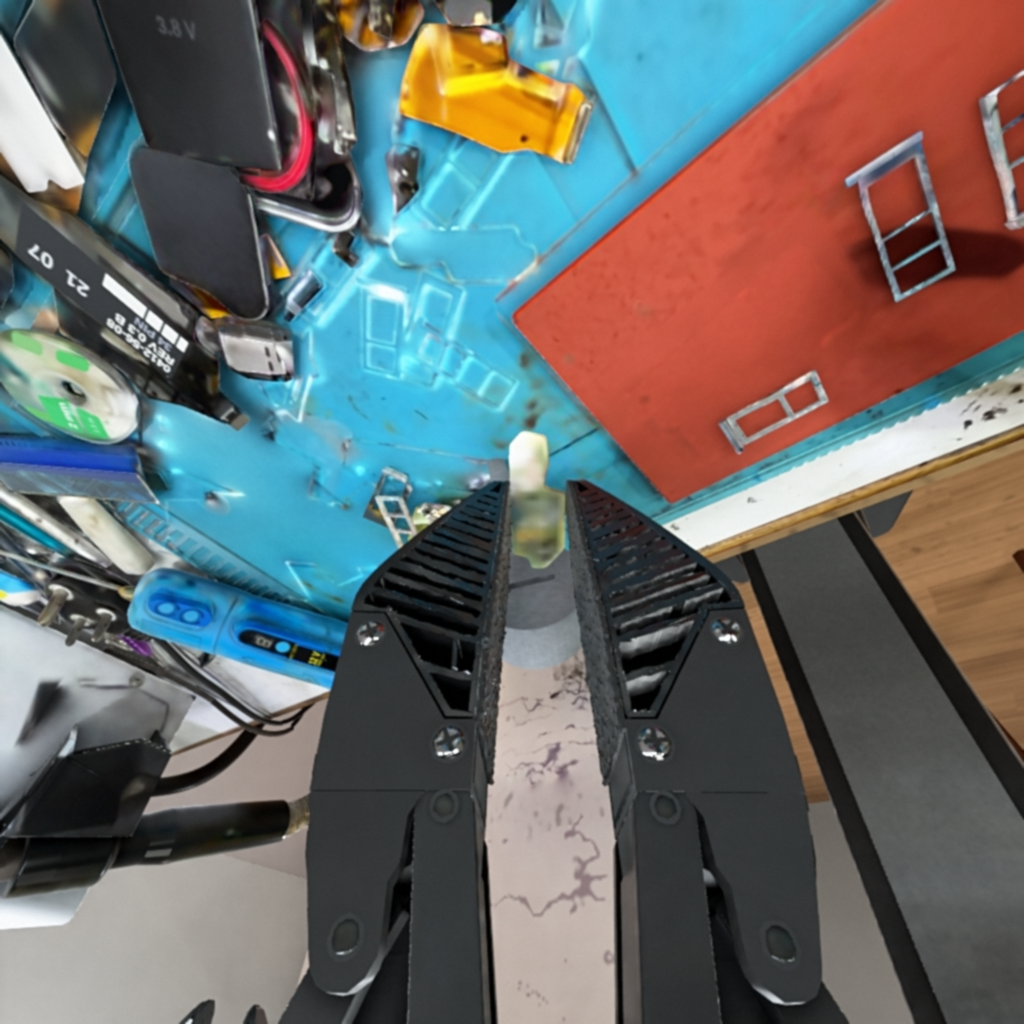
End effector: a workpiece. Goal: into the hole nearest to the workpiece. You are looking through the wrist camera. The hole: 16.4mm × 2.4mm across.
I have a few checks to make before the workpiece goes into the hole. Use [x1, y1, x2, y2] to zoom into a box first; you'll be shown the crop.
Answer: [390, 400, 670, 680]
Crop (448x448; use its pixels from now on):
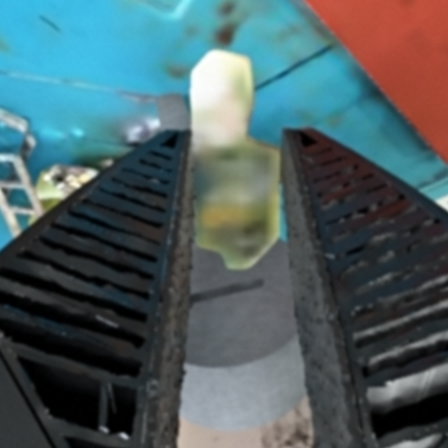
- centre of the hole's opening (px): (223, 291)
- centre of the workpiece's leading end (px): (242, 268)
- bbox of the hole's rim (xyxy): [182, 278, 263, 304]
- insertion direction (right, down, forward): [0.14, 0.74, 0.66]
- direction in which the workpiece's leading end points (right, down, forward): [0.15, 0.80, 0.58]
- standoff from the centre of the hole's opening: 6 mm
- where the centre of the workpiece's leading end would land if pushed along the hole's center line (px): (245, 288)
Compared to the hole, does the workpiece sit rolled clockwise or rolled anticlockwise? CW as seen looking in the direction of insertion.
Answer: clockwise
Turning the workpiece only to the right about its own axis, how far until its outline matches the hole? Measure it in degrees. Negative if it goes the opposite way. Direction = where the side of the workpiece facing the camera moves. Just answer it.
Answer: 8
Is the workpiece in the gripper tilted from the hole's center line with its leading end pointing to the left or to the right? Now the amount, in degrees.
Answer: right, 1°
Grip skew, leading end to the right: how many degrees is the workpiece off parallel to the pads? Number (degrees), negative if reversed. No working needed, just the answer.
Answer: 7
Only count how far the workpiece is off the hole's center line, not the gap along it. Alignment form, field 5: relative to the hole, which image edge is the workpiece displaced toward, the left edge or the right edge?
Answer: Right edge
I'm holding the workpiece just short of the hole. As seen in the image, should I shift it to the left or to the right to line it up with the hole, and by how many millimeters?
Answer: To the left, 4 mm
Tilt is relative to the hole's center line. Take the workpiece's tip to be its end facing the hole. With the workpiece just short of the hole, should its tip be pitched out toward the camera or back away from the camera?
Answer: Back away from the camera
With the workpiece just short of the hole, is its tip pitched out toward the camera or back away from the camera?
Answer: Out toward the camera
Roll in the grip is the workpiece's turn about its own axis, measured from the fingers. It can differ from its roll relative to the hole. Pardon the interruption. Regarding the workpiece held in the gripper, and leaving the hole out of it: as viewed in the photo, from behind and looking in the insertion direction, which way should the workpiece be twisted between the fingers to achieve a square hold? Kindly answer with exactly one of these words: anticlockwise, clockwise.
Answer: clockwise
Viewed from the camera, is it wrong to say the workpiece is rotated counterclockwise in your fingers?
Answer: No
